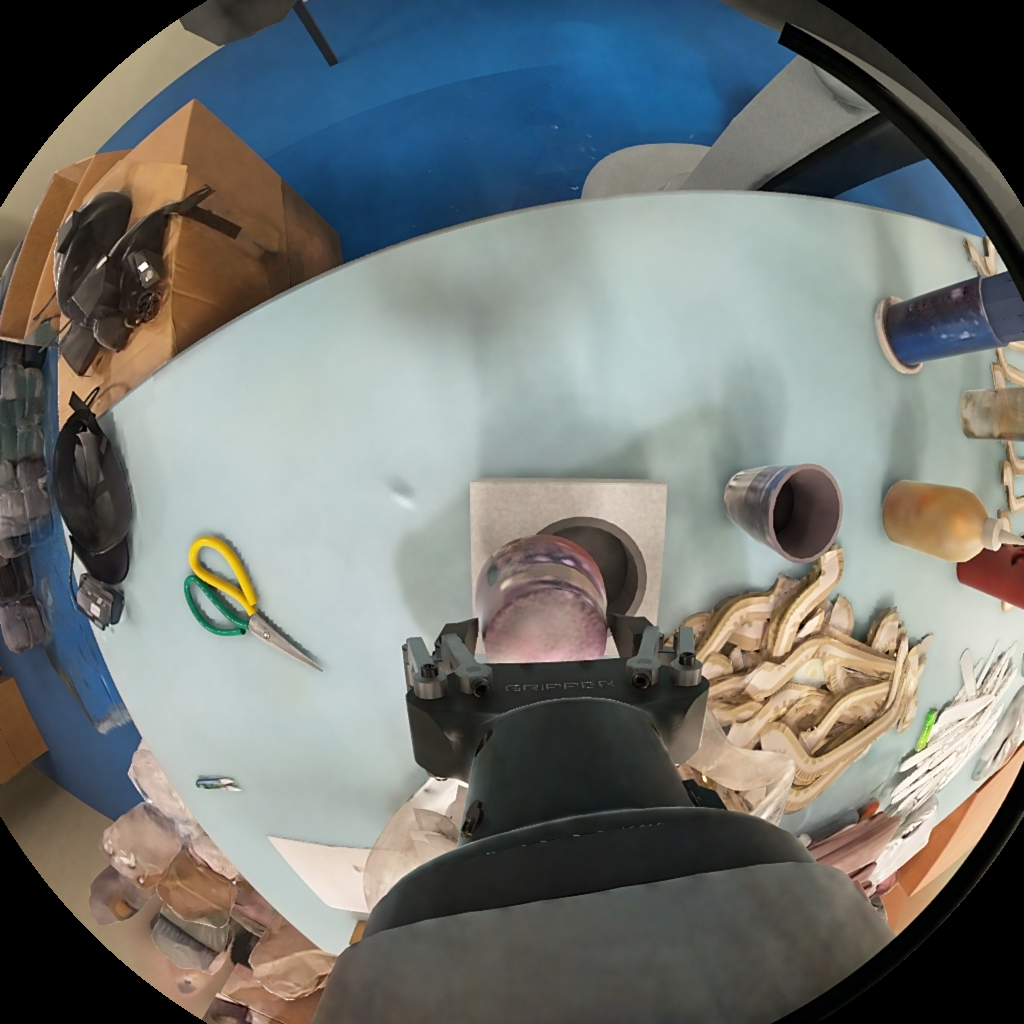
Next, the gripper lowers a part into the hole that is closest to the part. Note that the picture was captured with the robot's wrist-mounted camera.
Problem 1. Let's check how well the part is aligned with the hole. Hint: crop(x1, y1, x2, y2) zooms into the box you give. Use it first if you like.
crop(380, 460, 700, 780)
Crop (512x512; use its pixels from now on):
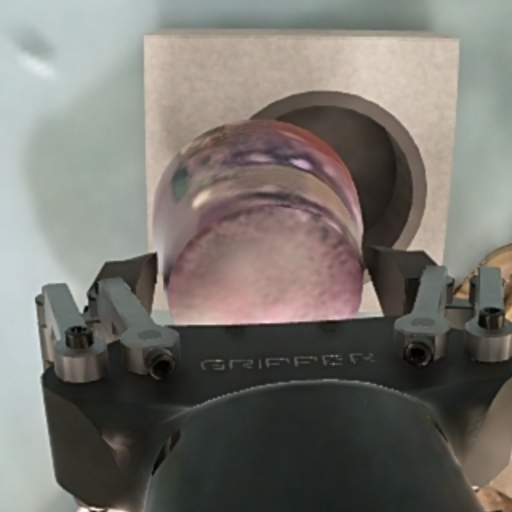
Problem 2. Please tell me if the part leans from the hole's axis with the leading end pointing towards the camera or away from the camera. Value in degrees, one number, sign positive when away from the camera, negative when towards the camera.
-4
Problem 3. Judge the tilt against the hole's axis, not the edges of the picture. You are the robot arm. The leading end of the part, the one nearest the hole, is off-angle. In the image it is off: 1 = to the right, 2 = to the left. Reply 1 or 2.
2
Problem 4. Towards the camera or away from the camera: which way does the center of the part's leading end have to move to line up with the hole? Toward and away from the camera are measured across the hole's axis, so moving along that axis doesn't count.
Away
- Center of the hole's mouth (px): (321,198)
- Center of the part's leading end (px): (255,219)
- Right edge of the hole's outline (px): (412,181)
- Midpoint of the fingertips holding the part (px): (260,251)
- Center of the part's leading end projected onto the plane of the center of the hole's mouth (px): (255,192)
